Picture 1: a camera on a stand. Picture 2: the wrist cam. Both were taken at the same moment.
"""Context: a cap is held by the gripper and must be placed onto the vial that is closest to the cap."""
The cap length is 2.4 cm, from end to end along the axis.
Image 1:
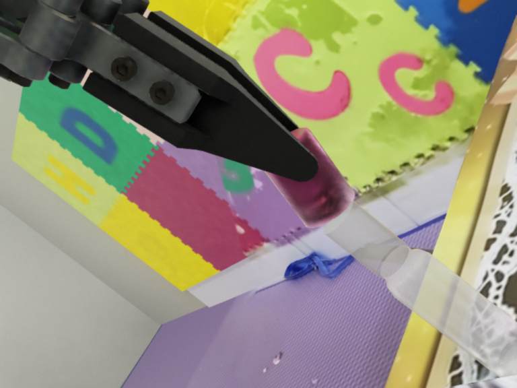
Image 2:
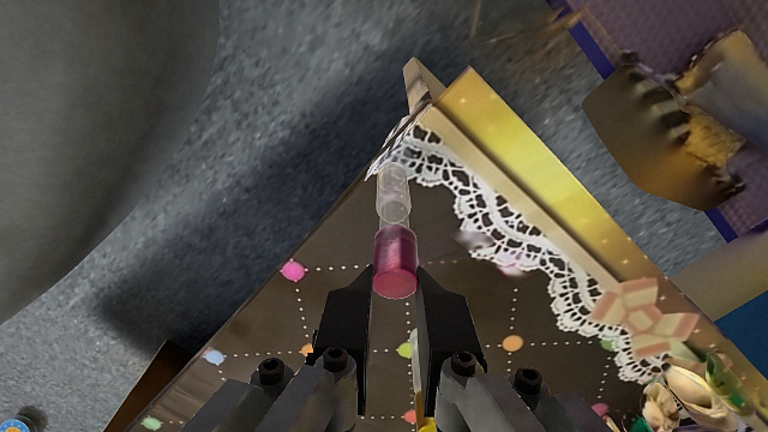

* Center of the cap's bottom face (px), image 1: (329, 209)
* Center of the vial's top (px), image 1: (338, 216)
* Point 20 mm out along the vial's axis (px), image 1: (284, 173)
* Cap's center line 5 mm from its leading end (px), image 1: (319, 195)
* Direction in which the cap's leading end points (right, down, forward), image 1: [0.59, 0.77, 0.25]
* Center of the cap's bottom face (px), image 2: (395, 239)
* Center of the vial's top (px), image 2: (394, 235)
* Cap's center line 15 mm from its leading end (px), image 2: (394, 268)
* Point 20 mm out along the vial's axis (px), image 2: (395, 262)
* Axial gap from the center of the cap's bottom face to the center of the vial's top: 3.2 mm
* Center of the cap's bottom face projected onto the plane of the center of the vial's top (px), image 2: (395, 236)
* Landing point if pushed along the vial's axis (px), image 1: (338, 215)
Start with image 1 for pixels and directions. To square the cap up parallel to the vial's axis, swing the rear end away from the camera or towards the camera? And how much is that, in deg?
5° away
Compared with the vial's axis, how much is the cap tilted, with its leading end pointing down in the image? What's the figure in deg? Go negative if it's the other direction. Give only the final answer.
14
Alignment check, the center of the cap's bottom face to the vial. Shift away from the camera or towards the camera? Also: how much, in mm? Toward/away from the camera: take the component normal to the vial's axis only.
0.3 mm towards
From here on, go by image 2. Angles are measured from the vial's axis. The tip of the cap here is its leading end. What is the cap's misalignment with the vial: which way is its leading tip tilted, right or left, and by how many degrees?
Right, 2 degrees
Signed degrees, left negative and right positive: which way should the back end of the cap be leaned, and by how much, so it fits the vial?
+2°
